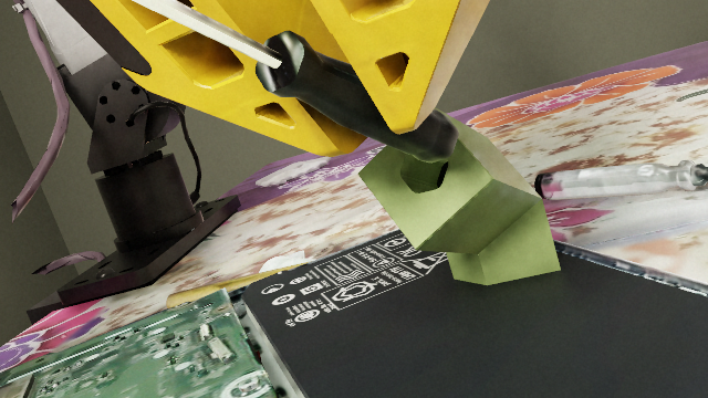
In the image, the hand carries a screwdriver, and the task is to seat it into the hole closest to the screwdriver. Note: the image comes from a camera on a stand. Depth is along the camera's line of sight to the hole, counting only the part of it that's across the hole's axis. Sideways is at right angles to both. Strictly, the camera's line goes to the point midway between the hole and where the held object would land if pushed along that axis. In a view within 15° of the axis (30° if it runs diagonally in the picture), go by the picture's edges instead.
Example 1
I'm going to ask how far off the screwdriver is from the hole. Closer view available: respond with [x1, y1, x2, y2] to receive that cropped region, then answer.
[340, 50, 570, 280]
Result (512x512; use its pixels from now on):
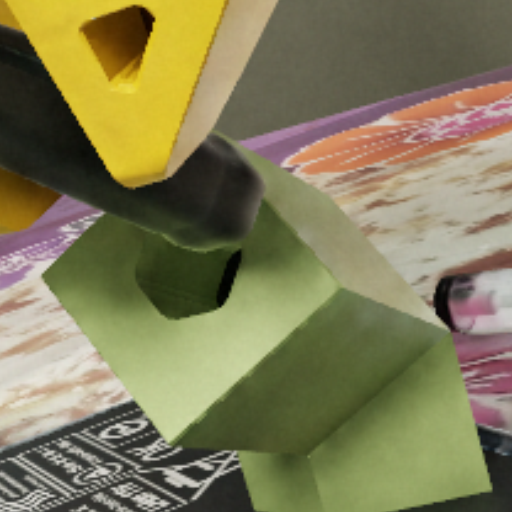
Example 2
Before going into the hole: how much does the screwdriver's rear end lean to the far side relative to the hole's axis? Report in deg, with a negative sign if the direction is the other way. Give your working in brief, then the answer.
Leading end at [225, 204]
30 mm back along its center line: [43, 113]
If it were straight, that would be at [79, 137]
The difference has a component of 44.1 px to the far side
At about 11.6 px/mm, that's 44.1 / 11.6 = 3.8 mm
Its rear end leans asin(3.8 / 30) = 7° that way, so its leading end points to the near side
Final answer: 7
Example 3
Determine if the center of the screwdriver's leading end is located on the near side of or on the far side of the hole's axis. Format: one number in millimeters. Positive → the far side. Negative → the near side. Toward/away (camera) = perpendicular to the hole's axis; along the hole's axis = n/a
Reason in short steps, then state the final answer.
Leading end at [225, 204], hole at [187, 263]
Gap along the axis ≈ 9.6 mm
Pushed straight in, it lands at [260, 220]
Its miss has a component of 51.3 px to the near side
Scale that way ≈ 9.41 px/mm
Offset = 51.3 / 9.41 = 5.5 mm
Final answer: -5.5
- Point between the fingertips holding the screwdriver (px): [100, 179]
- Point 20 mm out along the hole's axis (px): [100, 233]
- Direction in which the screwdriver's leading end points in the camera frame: [0.56, 0.16, 0.81]
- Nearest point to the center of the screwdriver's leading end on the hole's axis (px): [148, 250]
